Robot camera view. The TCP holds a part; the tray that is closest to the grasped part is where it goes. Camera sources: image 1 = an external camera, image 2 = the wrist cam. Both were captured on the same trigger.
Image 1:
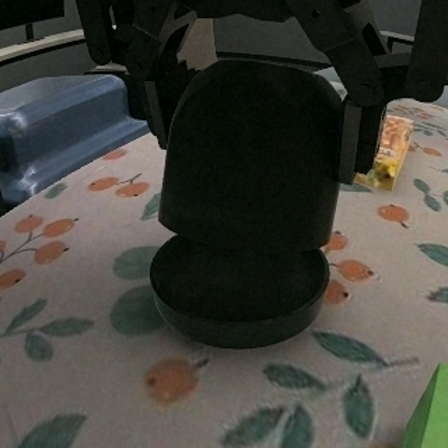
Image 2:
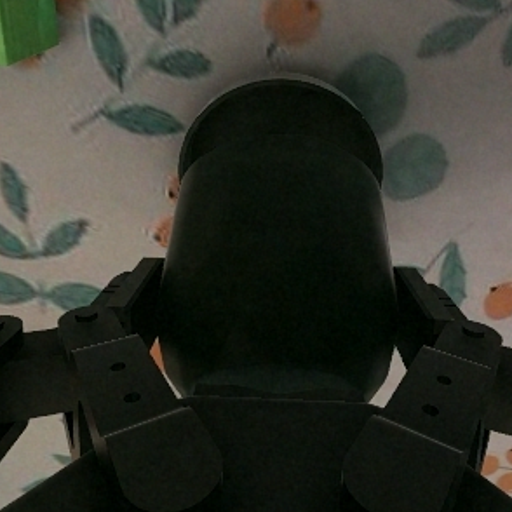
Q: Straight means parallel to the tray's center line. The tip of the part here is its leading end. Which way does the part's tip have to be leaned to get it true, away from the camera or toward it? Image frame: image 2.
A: Away
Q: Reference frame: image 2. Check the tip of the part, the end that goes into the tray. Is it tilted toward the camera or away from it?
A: Toward the camera
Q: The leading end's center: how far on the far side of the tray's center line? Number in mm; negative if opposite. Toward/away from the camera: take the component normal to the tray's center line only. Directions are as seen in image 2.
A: 4
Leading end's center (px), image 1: (245, 222)
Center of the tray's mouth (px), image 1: (240, 263)
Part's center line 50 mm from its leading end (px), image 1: (263, 110)
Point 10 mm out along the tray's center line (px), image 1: (240, 244)
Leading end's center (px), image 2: (279, 214)
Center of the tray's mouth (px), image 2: (279, 179)
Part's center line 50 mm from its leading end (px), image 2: (276, 339)
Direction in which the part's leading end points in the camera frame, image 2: [0.03, -0.67, 0.75]
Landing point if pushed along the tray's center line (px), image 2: (279, 189)
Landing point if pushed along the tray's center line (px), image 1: (243, 258)
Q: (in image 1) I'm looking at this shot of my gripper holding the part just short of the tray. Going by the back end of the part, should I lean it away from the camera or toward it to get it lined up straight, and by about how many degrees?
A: Toward the camera, 15°
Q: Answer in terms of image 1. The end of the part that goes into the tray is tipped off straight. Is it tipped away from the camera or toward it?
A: toward
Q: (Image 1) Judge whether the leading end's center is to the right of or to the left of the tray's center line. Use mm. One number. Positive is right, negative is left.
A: 2
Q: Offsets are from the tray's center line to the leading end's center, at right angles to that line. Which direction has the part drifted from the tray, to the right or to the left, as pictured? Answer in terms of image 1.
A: It has drifted to the right.
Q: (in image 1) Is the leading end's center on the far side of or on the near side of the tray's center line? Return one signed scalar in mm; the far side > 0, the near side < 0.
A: 4
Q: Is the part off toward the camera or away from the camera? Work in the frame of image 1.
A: away from the camera
